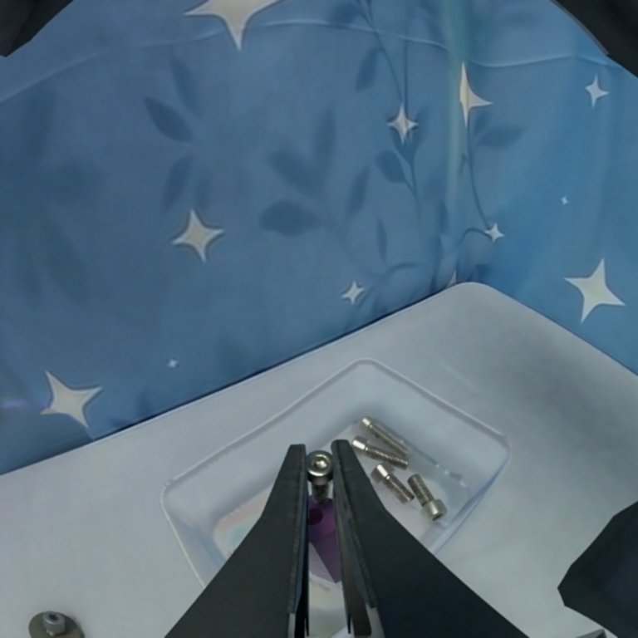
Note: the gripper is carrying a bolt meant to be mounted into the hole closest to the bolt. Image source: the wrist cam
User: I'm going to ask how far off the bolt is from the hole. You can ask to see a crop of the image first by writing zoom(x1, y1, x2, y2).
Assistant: zoom(250, 430, 390, 570)
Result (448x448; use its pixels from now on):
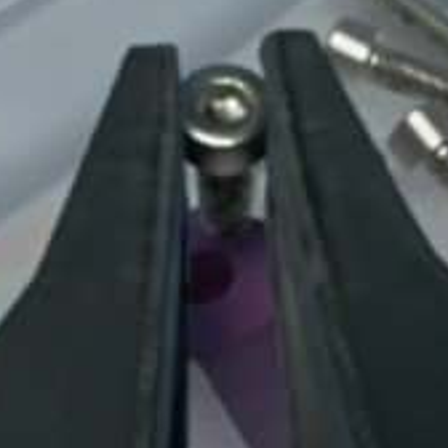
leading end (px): (225, 218)
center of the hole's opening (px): (201, 276)
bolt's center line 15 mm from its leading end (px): (224, 160)
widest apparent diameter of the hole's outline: 70 px
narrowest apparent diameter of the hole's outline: 53 px
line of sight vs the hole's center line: 38°
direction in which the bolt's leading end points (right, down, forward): [0.01, 0.84, 0.55]
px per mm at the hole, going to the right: 8.5
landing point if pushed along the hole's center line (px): (236, 244)
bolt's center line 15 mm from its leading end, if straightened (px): (191, 136)

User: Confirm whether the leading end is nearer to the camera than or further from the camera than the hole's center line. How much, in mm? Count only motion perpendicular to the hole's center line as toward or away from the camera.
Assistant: 2.7 mm further

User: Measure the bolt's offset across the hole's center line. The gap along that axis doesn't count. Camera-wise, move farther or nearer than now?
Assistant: Nearer

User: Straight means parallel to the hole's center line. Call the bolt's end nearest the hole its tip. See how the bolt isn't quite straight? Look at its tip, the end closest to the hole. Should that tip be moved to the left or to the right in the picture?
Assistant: Right

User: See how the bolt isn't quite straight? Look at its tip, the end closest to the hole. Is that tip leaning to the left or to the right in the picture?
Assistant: Left

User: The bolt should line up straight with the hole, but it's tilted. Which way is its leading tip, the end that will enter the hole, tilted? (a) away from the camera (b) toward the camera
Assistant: a

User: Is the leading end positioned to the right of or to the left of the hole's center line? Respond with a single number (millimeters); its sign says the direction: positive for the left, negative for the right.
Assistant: -5.3

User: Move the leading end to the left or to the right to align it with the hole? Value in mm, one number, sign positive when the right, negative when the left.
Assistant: -5.3
